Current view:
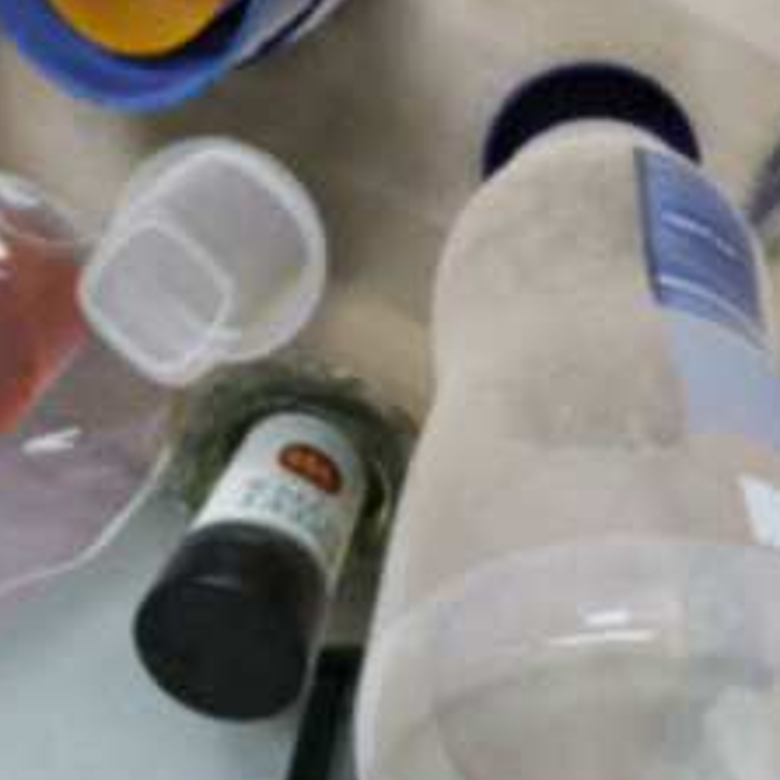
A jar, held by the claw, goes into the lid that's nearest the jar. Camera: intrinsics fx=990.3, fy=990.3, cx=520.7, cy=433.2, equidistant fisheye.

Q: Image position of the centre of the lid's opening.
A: (591, 170)
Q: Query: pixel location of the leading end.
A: (595, 215)
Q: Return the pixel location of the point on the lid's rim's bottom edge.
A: (588, 269)
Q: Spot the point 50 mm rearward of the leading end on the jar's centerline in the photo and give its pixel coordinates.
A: (602, 299)
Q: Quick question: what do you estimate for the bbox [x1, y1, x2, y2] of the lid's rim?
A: [488, 67, 694, 268]
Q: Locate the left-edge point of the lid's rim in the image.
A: (486, 169)
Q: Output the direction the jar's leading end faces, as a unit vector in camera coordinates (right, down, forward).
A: [0.03, -0.61, 0.79]
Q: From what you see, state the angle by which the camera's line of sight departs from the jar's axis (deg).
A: 25°
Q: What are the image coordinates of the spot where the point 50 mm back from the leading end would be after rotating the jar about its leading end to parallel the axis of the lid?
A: (600, 262)
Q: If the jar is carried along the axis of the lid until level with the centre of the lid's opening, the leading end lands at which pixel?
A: (594, 209)
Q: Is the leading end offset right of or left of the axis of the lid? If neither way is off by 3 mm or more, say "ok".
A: ok
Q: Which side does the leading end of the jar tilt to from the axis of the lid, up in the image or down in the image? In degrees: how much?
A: up, 12°
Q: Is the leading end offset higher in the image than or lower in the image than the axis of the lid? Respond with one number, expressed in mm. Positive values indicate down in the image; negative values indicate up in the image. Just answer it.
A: 12.2
